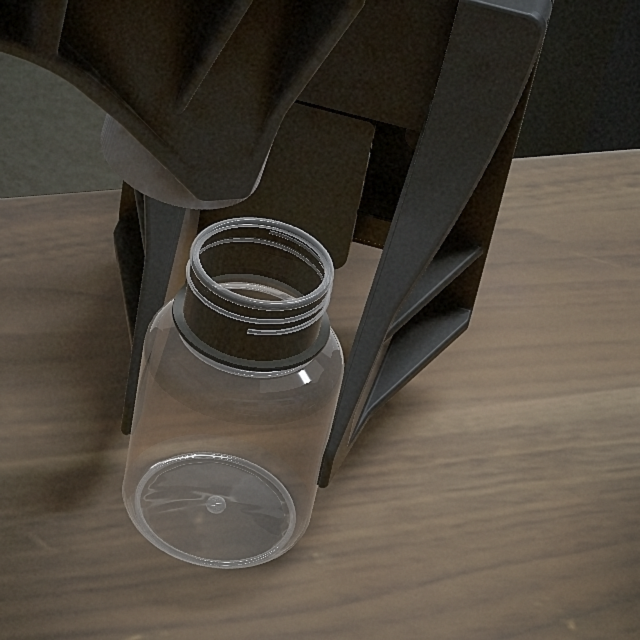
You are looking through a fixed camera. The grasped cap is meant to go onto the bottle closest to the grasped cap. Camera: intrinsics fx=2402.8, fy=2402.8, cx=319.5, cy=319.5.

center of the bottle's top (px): (262,259)
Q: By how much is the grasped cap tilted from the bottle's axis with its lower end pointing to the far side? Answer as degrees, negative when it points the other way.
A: 3
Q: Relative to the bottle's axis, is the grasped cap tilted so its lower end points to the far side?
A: yes
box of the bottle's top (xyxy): [190, 215, 334, 304]
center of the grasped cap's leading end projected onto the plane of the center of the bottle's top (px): (172,211)
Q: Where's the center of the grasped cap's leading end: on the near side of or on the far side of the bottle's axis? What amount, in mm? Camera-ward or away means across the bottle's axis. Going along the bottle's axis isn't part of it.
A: 11.6 mm to the far side
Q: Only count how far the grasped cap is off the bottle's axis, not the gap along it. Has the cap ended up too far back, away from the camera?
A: Yes
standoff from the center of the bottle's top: 15.8 mm
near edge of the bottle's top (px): (256,302)
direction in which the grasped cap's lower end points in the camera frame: [-0.28, 0.73, 0.63]
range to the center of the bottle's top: 54.1 cm
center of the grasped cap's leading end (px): (181,155)
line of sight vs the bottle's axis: 54°
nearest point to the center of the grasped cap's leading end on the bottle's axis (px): (274,202)
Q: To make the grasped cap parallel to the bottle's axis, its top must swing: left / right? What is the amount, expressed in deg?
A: 6° left
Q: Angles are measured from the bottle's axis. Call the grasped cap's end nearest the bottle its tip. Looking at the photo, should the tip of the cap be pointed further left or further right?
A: It should be pointed further right.
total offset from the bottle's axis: 25.0 mm
